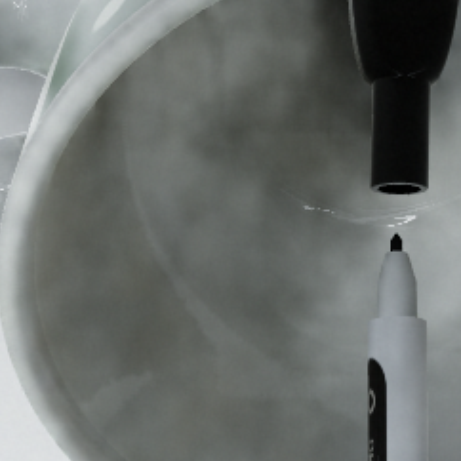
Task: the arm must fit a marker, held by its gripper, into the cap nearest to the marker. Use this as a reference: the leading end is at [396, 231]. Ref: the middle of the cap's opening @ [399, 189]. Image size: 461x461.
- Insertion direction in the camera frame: [0.02, -1.00, 0.02]
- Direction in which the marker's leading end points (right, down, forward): [0.00, -0.99, 0.14]
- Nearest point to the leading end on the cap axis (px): [398, 233]
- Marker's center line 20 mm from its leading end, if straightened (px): [394, 347]
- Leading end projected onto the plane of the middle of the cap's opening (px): [397, 187]
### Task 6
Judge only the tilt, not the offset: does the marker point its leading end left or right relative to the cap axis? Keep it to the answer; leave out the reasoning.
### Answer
Left
